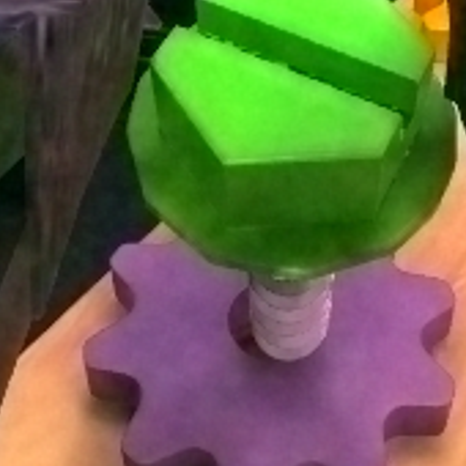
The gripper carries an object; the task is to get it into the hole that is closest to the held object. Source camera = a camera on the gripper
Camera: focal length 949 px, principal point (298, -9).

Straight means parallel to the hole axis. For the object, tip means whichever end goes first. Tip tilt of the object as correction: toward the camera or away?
As correction, the tip should be tilted 10° toward the camera.
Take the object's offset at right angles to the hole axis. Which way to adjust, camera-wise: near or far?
Far.
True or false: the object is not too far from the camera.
True
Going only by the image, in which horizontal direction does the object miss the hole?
Rightward
